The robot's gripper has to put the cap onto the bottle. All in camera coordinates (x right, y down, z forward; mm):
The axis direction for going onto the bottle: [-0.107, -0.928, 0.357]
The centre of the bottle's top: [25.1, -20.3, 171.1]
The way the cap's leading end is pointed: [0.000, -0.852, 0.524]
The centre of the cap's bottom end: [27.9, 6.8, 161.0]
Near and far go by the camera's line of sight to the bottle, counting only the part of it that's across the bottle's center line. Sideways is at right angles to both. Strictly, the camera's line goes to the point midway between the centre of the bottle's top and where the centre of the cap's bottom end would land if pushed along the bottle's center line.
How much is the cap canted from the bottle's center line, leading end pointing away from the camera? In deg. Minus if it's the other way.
11.6

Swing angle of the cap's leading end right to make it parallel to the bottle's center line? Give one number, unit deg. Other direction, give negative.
-3.7

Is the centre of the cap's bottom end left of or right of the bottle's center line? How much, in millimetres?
0 mm
